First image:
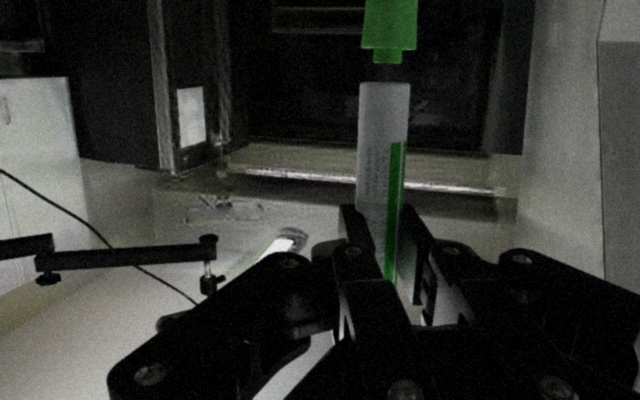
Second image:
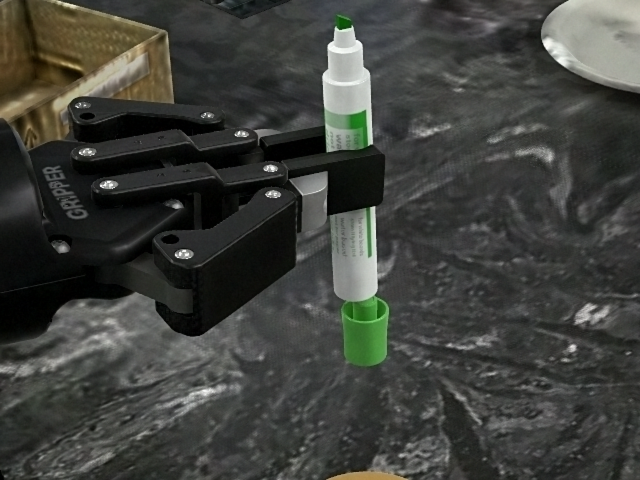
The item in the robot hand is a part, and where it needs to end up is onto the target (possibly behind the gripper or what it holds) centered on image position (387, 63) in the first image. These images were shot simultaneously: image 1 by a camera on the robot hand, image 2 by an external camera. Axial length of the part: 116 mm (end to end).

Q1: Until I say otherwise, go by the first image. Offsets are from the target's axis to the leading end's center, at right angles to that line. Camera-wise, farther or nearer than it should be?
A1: Nearer
